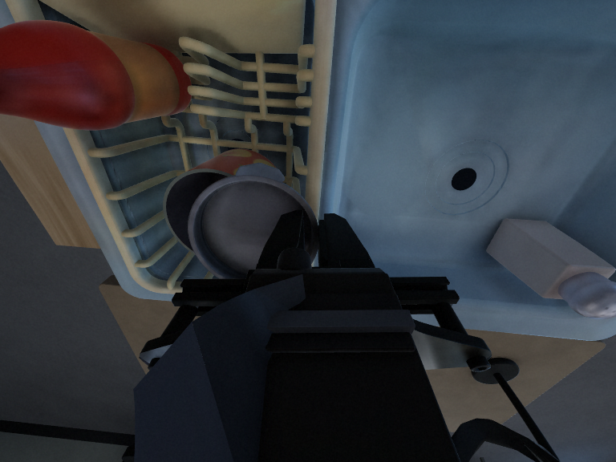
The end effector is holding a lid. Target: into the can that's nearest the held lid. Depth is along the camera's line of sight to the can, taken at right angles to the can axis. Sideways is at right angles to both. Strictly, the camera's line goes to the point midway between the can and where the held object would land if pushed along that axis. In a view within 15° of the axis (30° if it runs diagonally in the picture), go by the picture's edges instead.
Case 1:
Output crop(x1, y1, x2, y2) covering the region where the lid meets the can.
crop(50, 30, 420, 400)
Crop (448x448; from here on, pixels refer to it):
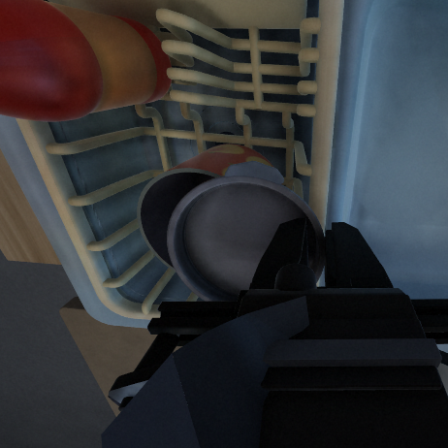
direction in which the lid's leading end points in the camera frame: [-0.03, -0.44, 0.90]
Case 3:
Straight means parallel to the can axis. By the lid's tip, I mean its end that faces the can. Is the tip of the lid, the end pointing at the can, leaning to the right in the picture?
No
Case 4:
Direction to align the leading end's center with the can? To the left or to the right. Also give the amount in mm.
left, 20.5 mm
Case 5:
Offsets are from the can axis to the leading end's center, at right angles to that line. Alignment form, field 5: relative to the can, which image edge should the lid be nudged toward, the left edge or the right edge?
Left edge
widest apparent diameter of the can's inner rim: 132 px
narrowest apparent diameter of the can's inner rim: 100 px
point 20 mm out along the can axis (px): (184, 256)
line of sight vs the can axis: 38°
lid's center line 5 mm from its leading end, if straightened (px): (248, 250)
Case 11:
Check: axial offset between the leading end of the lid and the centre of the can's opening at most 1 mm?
no
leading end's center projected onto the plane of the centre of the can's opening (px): (256, 234)
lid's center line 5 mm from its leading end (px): (249, 250)
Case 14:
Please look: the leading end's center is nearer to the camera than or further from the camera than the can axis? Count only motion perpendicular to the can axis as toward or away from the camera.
nearer
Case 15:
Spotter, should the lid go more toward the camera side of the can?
No
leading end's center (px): (251, 244)
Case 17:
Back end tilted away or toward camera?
toward
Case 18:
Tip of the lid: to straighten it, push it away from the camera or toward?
Toward
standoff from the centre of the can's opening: 9.8 mm
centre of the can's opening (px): (203, 233)
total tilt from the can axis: 7°
